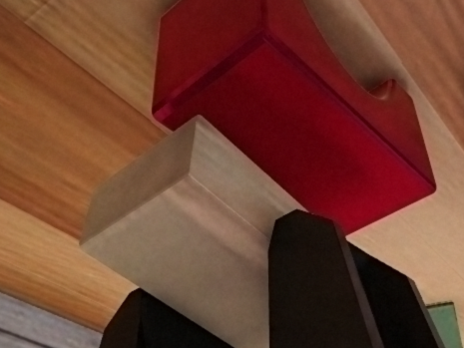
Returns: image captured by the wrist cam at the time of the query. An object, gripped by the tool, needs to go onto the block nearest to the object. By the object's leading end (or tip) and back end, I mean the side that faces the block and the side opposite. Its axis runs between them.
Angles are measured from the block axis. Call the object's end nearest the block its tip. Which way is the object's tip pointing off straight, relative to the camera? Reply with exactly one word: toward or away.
away

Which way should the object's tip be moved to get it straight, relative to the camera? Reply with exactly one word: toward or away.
toward

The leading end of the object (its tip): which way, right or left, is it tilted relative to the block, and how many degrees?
Right, 6°

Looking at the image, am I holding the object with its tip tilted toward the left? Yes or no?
No

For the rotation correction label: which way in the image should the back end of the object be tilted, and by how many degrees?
Right, 6°

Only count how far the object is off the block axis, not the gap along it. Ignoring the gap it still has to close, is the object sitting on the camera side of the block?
Yes

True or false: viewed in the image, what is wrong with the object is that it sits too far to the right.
False
